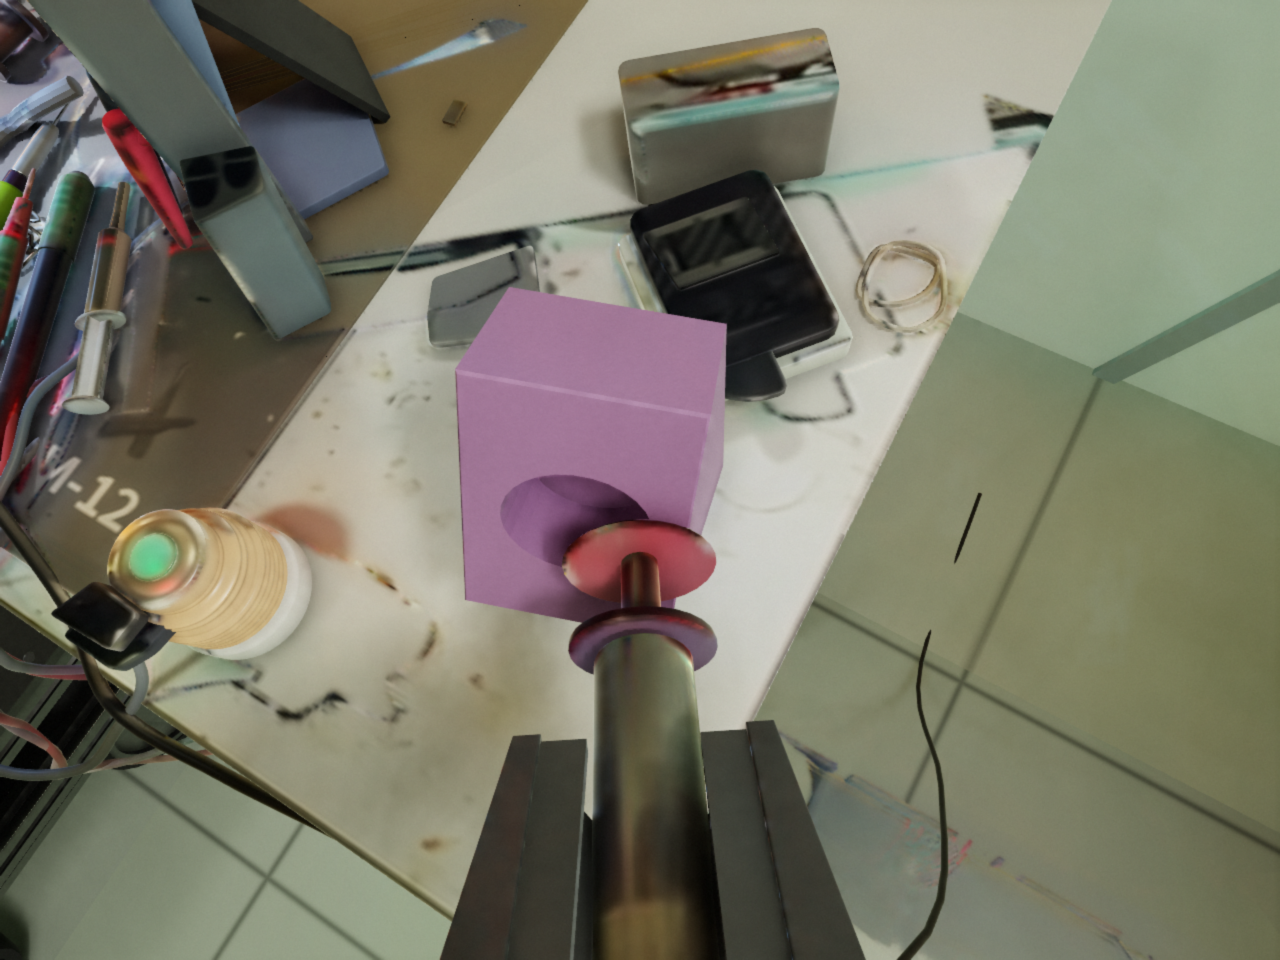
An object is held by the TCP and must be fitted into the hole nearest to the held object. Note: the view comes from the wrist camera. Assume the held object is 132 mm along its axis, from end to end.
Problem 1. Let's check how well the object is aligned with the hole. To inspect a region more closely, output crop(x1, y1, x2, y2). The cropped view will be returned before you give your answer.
crop(220, 260, 920, 960)
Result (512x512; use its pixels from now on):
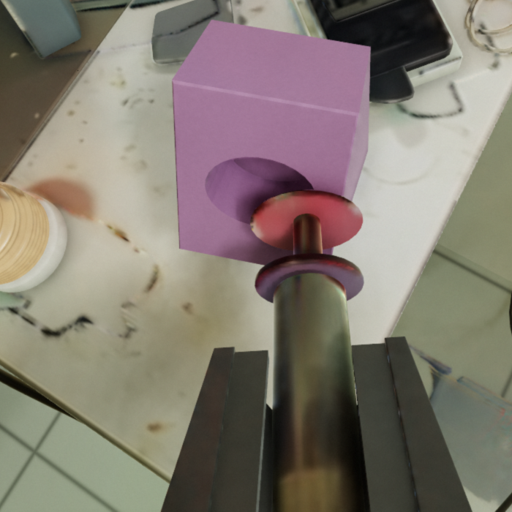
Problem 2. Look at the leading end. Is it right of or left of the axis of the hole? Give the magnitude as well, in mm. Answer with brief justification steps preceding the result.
Leading end at (306, 216), hole at (260, 193)
Gap along the axis ≈ 2.9 mm
Pushed straight in, it lands at (308, 210)
Its miss has a component of 50.6 px right
Scale that way ≈ 3.26 px/mm
Offset = 50.6 / 3.26 = 15.5 mm
Answer: Right, 15.5 mm
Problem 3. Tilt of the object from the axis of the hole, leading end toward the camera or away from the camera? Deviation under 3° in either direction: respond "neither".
neither
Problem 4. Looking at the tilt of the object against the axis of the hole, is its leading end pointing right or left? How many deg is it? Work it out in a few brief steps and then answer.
Leading end at (306, 216)
50 mm back along its center line: (313, 368)
If it were straight, that would be at (272, 358)
The difference has a component of 42.1 px right
At about 4.13 px/mm, that's 42.1 / 4.13 = 10.2 mm
Its back end leans asin(10.2 / 50) = 12° that way, so its leading end points left
Answer: Left, 12°
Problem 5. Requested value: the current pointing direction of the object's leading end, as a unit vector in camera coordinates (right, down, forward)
[-0.03, -0.67, 0.74]
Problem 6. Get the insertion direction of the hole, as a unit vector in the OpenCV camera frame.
[0.16, -0.61, 0.78]
